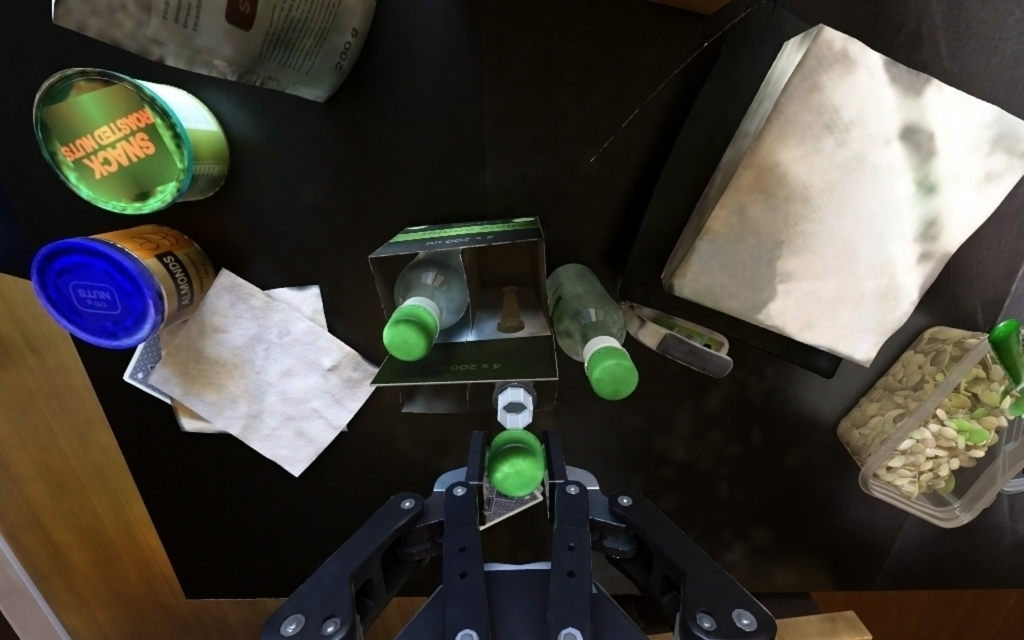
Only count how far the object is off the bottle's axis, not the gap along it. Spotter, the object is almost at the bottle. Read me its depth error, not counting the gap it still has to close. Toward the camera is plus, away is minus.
+1.8 mm
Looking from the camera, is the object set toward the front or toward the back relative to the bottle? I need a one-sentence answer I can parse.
It is set toward the front.
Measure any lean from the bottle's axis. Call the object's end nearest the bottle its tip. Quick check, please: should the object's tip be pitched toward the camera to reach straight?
Yes
